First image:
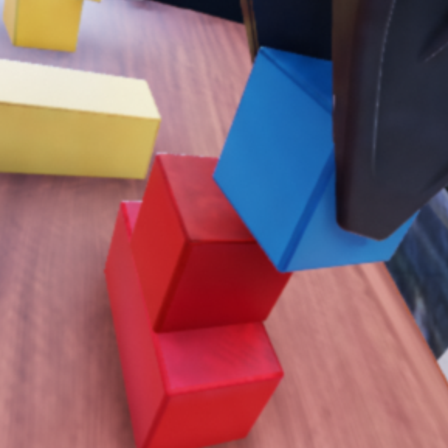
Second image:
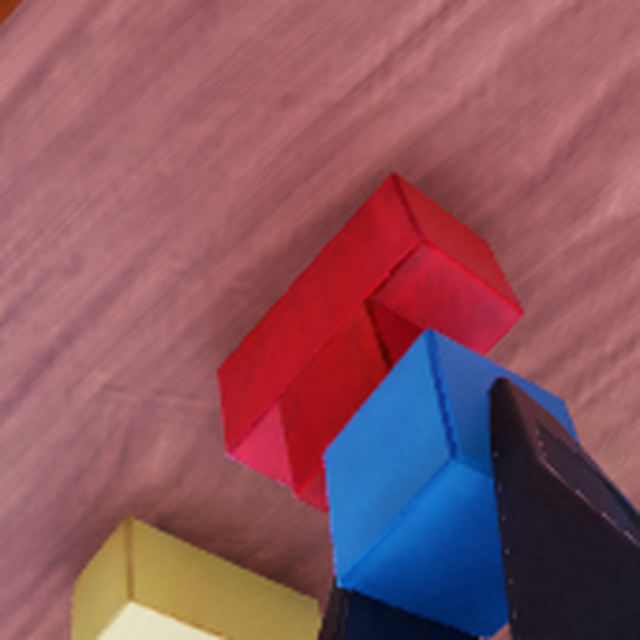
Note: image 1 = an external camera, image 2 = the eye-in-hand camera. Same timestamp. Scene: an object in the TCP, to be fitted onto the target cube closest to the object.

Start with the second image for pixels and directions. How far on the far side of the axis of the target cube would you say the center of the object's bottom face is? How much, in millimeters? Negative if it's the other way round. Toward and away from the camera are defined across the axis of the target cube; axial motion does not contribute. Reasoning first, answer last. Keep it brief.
The second image: leading end at (443, 425), target cube at (408, 478)
The first image: leading end at (298, 219), target cube at (233, 195)
Let g be the gap along the axis, d the offset away from the second image's camera, and s the offset to the right in the second image
s ≈ 8.3 mm
In the second image it looks -6.4 mm out along the axis: 0.68 g + 0.73 d - 0.02 s = -6.4
In the first image it looks 14.3 mm across the axis (right is positive): -1.0 d - 0.03 s = 14.3
Solving: g = 6.5 mm, d = -14.5 mm
Answer: -14.5

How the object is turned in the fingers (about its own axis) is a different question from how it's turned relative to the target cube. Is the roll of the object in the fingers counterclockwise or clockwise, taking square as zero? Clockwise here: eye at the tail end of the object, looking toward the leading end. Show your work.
Across its leading end, its midline runs from (391, 483) to (499, 363)
Square in the fingers, that would run from (384, 480) to (506, 367)
So it's rolled about 6° counterclockwise
Answer: Counterclockwise

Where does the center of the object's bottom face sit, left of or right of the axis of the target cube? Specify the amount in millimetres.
Right, 8.3 mm

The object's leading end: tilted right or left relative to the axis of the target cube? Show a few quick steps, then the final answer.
Leading end at (443, 425)
20 mm back along its center line: (463, 513)
If it were straight, that would be at (474, 508)
The difference has a component of 12.5 px left
At about 6.78 px/mm, that's 12.5 / 6.78 = 1.8 mm
Its tail end leans asin(1.8 / 20) = 5° that way, so its leading end points right
Answer: Right

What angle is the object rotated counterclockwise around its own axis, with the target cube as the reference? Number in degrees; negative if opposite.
6

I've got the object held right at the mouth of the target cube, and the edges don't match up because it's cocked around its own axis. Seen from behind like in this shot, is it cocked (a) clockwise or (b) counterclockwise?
b

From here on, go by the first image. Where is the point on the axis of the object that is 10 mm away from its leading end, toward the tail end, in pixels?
(317, 179)

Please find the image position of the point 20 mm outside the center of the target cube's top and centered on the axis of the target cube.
(264, 120)

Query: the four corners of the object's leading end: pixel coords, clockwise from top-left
(209, 177), (313, 180), (390, 262), (278, 275)

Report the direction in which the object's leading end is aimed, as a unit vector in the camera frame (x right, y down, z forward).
[-0.35, 0.81, 0.47]

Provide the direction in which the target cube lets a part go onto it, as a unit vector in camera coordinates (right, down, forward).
[-0.35, 0.76, 0.55]

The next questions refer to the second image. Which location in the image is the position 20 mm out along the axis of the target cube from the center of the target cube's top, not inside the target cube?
(435, 558)

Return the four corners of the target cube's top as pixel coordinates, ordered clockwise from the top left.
(400, 381), (524, 457), (417, 560), (289, 498)

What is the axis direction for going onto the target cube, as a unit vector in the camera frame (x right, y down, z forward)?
[-0.34, -0.54, 0.77]

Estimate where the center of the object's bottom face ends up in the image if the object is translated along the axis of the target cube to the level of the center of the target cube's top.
(434, 401)

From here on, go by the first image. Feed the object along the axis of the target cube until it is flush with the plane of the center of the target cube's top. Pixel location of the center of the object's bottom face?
(287, 242)
